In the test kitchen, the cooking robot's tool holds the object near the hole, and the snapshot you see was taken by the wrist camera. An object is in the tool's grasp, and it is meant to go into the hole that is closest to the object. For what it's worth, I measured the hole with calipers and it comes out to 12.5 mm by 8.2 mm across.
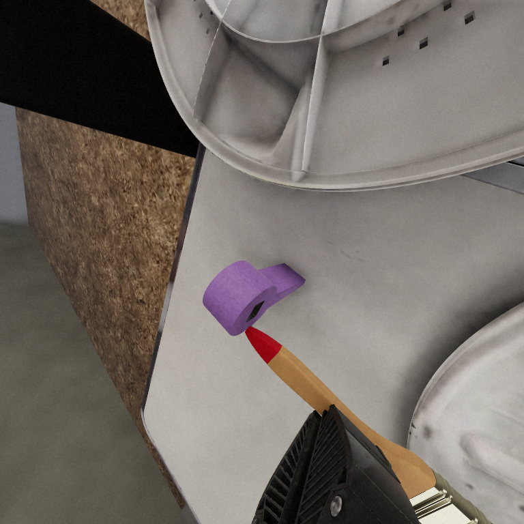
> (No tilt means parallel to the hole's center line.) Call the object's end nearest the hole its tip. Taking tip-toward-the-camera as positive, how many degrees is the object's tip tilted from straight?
12 degrees

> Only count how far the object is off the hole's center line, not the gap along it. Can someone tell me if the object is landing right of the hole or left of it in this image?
It's landing left of it.

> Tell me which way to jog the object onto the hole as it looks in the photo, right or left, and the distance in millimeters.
Right, 9.9 millimeters

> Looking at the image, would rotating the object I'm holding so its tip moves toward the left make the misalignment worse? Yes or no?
Yes

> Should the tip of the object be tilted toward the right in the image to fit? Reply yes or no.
yes
